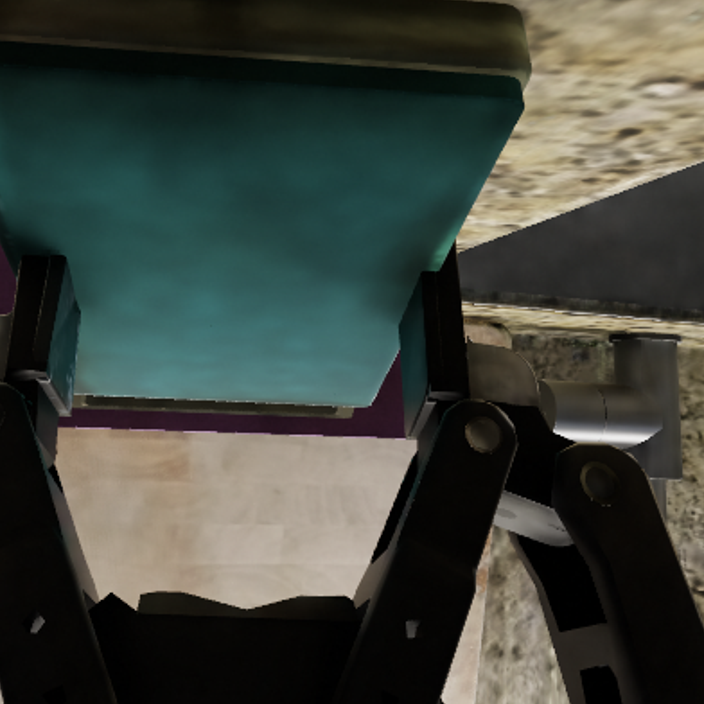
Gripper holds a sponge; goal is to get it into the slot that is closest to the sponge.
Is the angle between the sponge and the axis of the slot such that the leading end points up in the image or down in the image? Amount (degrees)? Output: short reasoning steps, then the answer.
Leading end at (224, 370)
50 mm back along its center line: (228, 275)
If it were straight, that would be at (232, 358)
The difference has a component of 84.7 px up in the image
At about 5.21 px/mm, that's 84.7 / 5.21 = 16.3 mm
Its rear end leans asin(16.3 / 50) = 19° that way, so its leading end points down in the image
Answer: down, 19°
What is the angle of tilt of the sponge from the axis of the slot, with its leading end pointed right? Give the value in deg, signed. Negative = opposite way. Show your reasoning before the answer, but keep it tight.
Leading end at (224, 370)
50 mm back along its center line: (228, 275)
If it were straight, that would be at (232, 358)
The difference has a component of 3.9 px left
At about 5.23 px/mm, that's 3.9 / 5.23 = 0.7 mm
Its rear end leans asin(0.7 / 50) = 1° that way, so its leading end points right
Answer: 1
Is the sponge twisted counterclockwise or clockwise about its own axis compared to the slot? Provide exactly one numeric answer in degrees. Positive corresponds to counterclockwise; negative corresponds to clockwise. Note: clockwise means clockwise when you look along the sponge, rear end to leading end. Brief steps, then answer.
Across its leading end, its midline runs from (72, 363) to (371, 377)
Matched to the slot, that would run from (72, 365) to (371, 375)
So it's rolled about 1° clockwise
Answer: -1
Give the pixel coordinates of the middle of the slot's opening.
(217, 376)
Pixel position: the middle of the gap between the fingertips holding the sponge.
(244, 199)
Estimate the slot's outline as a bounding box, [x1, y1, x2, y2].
[80, 337, 348, 415]
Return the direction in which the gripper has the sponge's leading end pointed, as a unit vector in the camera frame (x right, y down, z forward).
[-0.09, 0.49, 0.87]
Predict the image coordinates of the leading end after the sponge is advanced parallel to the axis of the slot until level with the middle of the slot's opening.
(220, 376)
